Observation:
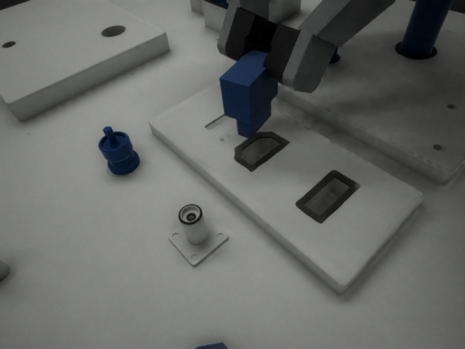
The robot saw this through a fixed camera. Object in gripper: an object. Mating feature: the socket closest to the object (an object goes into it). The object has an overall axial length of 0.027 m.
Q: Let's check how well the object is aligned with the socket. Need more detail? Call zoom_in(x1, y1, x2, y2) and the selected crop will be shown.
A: zoom_in(170, 50, 320, 200)
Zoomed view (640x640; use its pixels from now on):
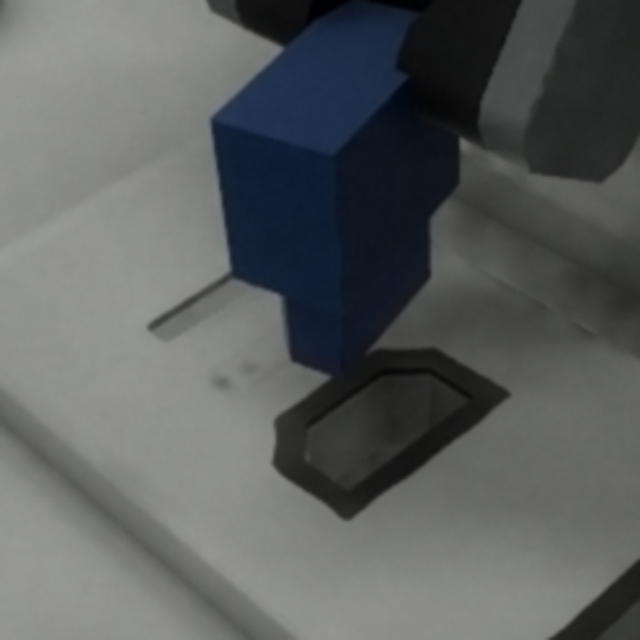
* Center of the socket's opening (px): (378, 419)
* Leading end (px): (353, 315)
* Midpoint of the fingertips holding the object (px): (390, 107)
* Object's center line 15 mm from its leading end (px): (345, 188)
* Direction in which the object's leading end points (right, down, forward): [0.10, 0.64, 0.76]
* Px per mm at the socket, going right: 9.7
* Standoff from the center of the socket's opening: 11.1 mm
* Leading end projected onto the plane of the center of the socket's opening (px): (357, 396)
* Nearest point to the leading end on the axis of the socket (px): (376, 338)
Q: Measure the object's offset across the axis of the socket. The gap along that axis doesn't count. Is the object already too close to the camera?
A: No
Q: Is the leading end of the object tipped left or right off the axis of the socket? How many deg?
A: Right, 1 degree
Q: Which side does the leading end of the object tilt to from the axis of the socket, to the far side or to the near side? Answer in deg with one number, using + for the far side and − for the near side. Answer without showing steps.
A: 0
